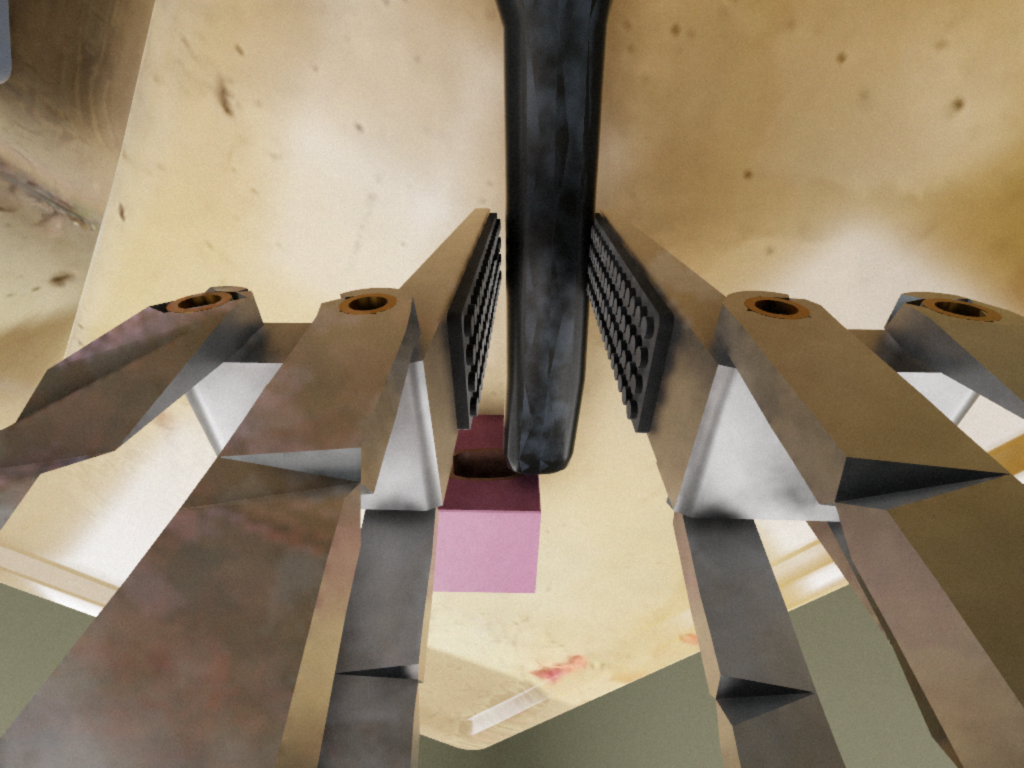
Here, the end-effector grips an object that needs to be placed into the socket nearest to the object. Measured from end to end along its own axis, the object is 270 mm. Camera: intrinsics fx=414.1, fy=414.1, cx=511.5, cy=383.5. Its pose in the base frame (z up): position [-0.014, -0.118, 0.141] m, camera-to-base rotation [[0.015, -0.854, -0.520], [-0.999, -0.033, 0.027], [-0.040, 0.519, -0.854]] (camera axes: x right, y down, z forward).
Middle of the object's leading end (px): (537,467)
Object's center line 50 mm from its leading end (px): (541,348)
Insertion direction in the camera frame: [-0.01, 0.85, 0.52]
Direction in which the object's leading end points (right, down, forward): [0.00, 0.86, 0.51]
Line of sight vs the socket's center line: 48°
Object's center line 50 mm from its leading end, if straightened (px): (544,349)
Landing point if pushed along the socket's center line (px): (536,470)
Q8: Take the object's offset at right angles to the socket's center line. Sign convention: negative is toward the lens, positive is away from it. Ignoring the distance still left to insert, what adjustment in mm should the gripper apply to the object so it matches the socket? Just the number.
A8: 3.3
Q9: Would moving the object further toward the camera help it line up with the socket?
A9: No
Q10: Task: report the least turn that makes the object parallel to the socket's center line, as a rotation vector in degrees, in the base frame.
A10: [0, -1, -1]
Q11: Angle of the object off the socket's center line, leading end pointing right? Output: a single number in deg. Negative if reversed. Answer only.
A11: +1
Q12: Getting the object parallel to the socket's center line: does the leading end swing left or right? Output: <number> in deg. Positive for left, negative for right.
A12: +1
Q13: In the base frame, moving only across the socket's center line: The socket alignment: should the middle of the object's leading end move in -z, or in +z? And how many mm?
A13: -z, 2.7 mm
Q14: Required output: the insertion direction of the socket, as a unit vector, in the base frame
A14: [-1.00, 0.00, 0.00]
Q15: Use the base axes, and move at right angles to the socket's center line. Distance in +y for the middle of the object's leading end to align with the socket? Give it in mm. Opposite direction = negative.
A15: +19.8
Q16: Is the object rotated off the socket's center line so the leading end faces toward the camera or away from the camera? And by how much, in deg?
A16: Toward, 1°
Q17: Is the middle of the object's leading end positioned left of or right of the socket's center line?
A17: Right
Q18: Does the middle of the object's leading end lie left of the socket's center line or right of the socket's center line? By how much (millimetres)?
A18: Right, 19.7 mm
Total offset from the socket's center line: 20.0 mm
